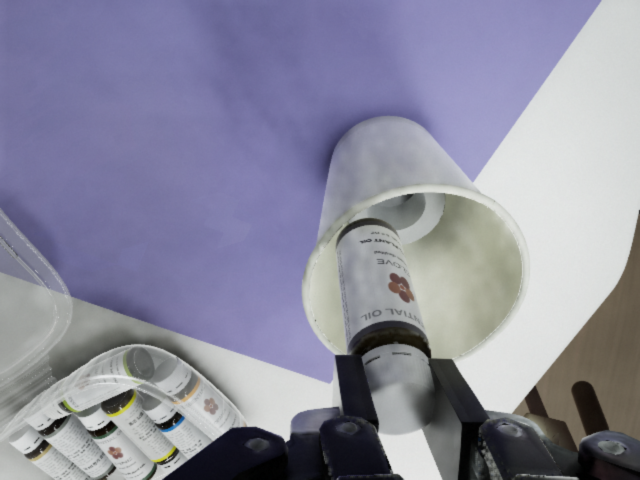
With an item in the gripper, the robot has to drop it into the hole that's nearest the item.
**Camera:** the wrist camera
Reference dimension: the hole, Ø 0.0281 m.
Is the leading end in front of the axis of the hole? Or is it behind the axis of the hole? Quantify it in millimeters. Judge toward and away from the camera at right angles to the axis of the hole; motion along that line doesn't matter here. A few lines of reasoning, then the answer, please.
Leading end at (367, 243), hole at (395, 204)
Gap along the axis ≈ 56.1 mm
Pushed straight in, it lands at (358, 173)
Its miss has a component of 37.4 px toward the viewer
Scale that way ≈ 1.93 px/mm
Offset = 37.4 / 1.93 = 19.4 mm
Final answer: In front, 19.4 mm
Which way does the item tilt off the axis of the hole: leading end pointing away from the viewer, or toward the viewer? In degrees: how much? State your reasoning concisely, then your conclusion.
If it were straight, the item would be seen about 34° from end-on
It's seen about 35° from end-on
Its tail end leans 35 - 34 = 1° away from the viewer, so its leading end points toward the viewer
Final answer: Toward, 1 degree
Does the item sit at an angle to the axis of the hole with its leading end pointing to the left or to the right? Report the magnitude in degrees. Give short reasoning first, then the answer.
Leading end at (367, 243)
50 mm back along its center line: (385, 337)
If it were straight, that would be at (379, 335)
The difference has a component of 5.5 px to the right
At about 3.35 px/mm, that's 5.5 / 3.35 = 1.6 mm
Its tail end leans asin(1.6 / 50) = 2° that way, so its leading end points to the left
Final answer: Left, 2 degrees
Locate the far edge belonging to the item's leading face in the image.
(372, 267)
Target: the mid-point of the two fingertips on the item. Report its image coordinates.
(391, 389)
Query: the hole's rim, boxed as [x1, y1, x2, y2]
[365, 177, 425, 230]
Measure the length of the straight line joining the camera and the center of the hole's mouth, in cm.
27.9 cm
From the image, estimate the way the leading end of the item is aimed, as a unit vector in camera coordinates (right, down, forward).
[-0.04, -0.56, 0.83]
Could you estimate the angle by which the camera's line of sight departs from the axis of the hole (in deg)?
31 degrees
